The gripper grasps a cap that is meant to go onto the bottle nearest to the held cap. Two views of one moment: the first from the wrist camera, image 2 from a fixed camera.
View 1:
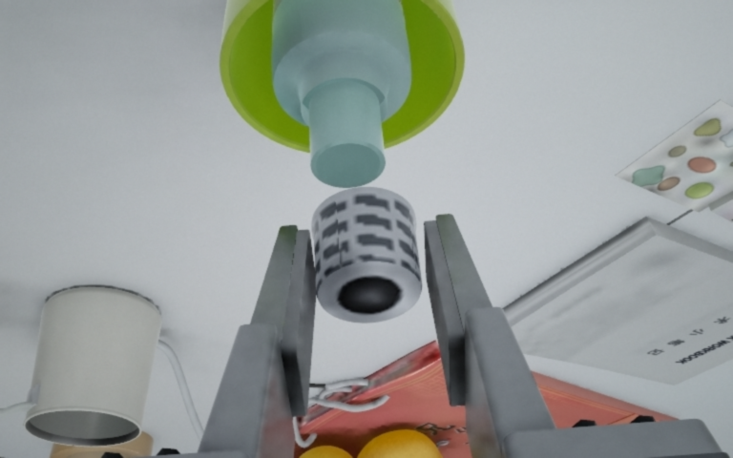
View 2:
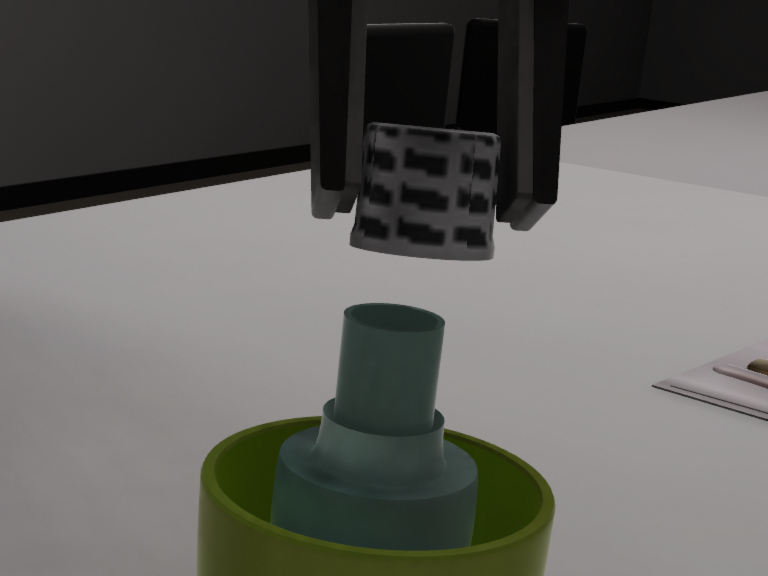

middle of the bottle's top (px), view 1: [348, 165]
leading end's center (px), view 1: [363, 223]
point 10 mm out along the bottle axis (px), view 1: [349, 194]
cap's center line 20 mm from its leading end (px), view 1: [368, 285]
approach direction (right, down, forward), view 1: [-0.06, -0.82, 0.57]
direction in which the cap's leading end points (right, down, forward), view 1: [-0.06, -0.75, 0.66]
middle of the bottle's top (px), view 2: [394, 316]
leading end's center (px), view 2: [421, 250]
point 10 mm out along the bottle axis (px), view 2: [399, 267]
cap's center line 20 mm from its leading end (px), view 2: [431, 144]
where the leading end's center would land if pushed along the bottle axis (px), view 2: [413, 326]
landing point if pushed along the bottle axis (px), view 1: [360, 179]
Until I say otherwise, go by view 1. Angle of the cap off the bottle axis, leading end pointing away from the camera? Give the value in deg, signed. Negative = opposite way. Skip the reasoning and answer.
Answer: 7
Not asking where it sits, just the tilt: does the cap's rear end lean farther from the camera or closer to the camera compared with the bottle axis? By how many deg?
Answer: closer, 7°
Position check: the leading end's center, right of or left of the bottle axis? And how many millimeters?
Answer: right, 3 mm
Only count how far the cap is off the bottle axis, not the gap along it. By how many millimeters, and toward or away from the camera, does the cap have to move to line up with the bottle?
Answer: 6 mm toward the camera.
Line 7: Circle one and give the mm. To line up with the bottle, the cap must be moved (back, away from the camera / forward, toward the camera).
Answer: Forward, toward the camera, 6 mm
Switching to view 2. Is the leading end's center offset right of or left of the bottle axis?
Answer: right
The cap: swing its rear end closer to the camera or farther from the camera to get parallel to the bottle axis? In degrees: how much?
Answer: closer, 7°
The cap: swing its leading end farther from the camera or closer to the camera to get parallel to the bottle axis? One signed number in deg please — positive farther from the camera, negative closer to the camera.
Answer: 7
